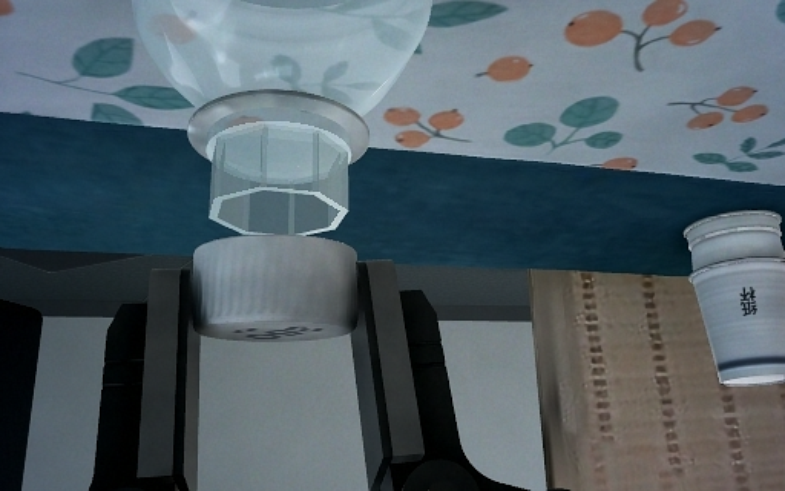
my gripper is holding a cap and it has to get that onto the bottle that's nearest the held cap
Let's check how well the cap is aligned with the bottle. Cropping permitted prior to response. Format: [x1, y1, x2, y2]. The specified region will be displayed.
[160, 190, 390, 420]
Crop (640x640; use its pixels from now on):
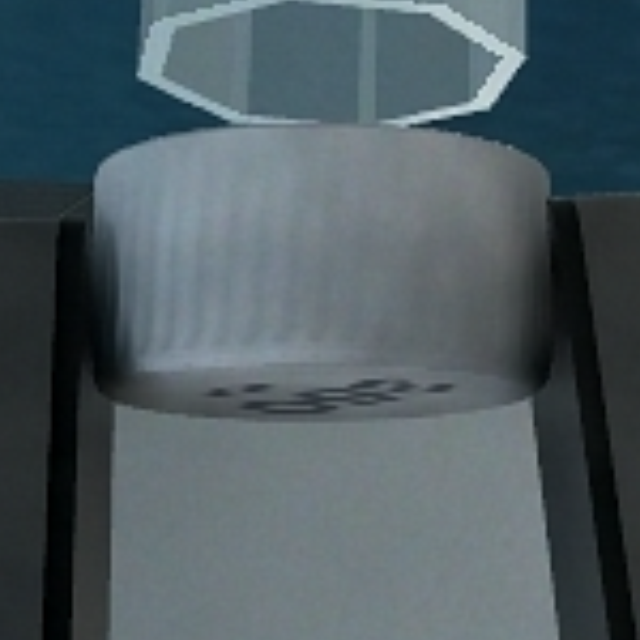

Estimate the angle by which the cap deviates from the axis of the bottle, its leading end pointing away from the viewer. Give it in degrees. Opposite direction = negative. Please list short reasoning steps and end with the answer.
If it were straight, the cap would be seen about 72° from end-on
It's seen about 76° from end-on
Its rear end leans 76 - 72 = 4° away from the viewer, so its leading end points toward the viewer
Answer: -4

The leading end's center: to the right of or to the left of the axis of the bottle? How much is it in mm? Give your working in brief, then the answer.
Leading end at [326, 178], bottle at [330, 67]
Gap along the axis ≈ 4.0 mm
Pushed straight on, it lands at [327, 122]
Its miss has a component of 1.9 px to the left
Scale that way ≈ 15.62 px/mm
Offset = 1.9 / 15.62 = 0.1 mm
Answer: Left, 0.1 mm

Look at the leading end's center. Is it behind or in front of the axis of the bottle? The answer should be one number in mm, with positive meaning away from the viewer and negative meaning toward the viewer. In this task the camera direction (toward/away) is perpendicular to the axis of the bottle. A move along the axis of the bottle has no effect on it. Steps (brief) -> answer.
Leading end at [326, 178], bottle at [330, 67]
Gap along the axis ≈ 4.0 mm
Pushed straight on, it lands at [327, 122]
Its miss has a component of 55.0 px away from the viewer
Scale that way ≈ 5.44 px/mm
Offset = 55.0 / 5.44 = 10.1 mm
Answer: 10.1

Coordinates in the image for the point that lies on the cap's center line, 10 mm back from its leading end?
[324, 327]

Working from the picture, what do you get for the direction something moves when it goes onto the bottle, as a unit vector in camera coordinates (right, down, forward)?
[-0.03, -0.94, 0.33]

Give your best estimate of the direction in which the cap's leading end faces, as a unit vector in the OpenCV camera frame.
[-0.03, -0.97, 0.24]

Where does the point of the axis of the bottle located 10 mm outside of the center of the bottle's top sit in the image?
[327, 220]

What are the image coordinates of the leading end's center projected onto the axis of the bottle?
[329, 126]
